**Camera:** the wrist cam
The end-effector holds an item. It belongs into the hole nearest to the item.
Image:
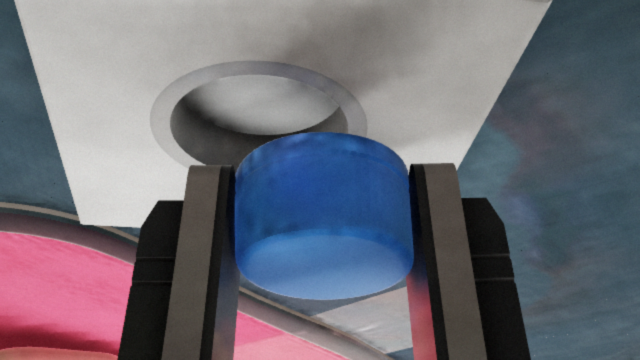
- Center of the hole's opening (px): [260, 131]
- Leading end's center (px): [322, 178]
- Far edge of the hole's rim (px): [262, 177]
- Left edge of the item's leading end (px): [235, 177]
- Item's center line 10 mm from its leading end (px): [322, 230]
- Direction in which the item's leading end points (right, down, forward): [-0.01, -0.86, 0.51]
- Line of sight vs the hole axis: 55 degrees
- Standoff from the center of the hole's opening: 12.4 mm
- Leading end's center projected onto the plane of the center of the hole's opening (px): [321, 119]
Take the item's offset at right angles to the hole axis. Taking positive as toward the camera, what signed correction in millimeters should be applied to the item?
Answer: -3.9 mm
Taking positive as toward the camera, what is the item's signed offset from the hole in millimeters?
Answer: +3.9 mm
